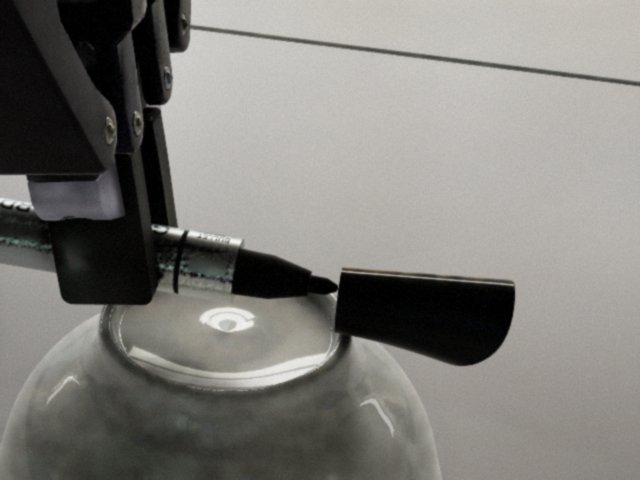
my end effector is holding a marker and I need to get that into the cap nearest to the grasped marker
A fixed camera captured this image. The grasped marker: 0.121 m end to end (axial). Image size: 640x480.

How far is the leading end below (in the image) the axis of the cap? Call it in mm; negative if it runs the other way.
-2.6

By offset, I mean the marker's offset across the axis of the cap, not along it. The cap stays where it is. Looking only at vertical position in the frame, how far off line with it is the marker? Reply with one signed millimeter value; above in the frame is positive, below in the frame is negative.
+2.6 mm

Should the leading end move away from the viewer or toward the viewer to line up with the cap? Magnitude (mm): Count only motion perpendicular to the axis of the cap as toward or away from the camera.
Hard to tell from this view: probably between 7.0 mm toward and 13.0 mm away. A closer look or another angle would help.

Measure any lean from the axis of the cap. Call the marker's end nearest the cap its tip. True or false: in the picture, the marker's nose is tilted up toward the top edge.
False

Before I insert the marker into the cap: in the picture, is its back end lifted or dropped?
Lifted
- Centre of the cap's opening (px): [338, 299]
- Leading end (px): [338, 288]
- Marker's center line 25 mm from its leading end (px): [232, 270]
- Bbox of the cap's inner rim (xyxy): [335, 271, 342, 328]
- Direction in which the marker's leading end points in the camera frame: [0.99, 0.17, -0.04]

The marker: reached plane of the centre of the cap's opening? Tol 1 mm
Yes
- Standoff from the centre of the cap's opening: 0.3 mm
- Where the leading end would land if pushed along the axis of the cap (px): [339, 288]
